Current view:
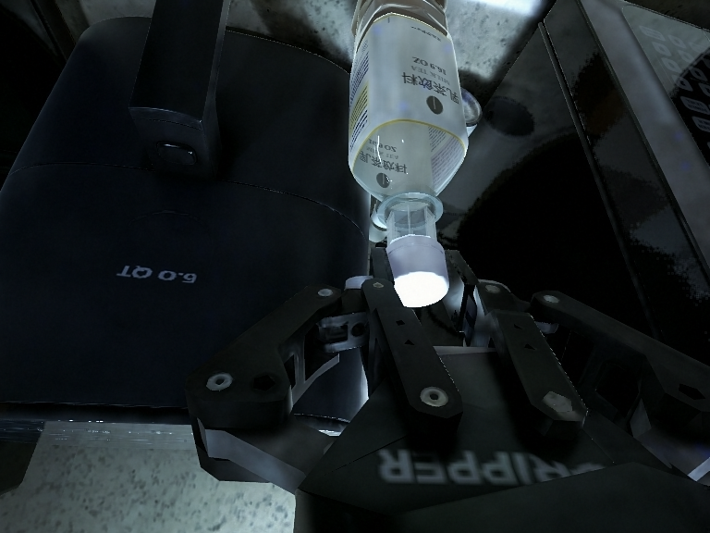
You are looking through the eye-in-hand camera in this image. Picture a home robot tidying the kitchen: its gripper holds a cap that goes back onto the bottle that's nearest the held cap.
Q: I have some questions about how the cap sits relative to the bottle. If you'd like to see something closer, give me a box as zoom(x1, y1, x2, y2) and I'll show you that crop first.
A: zoom(350, 200, 470, 320)
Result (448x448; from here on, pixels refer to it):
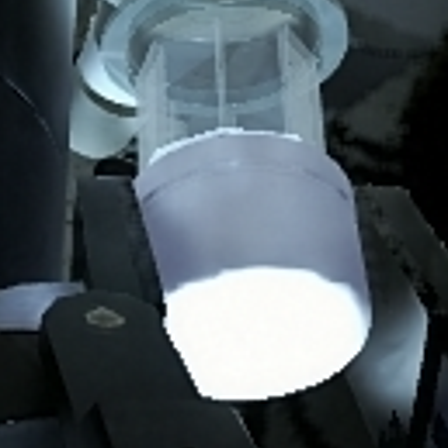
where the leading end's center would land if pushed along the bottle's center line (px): (232, 174)
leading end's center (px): (235, 211)
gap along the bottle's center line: 5 mm
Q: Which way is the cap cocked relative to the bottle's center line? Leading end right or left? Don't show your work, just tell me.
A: left
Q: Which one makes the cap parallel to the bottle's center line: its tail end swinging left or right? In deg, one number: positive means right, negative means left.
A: -3
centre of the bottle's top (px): (231, 176)
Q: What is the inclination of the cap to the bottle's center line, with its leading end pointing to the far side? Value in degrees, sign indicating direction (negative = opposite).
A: 12
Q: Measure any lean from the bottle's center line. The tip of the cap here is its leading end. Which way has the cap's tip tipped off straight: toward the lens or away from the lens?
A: Away from the lens, by 12°.
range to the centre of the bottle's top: 17.5 cm
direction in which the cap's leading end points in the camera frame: [0.01, -0.78, 0.63]
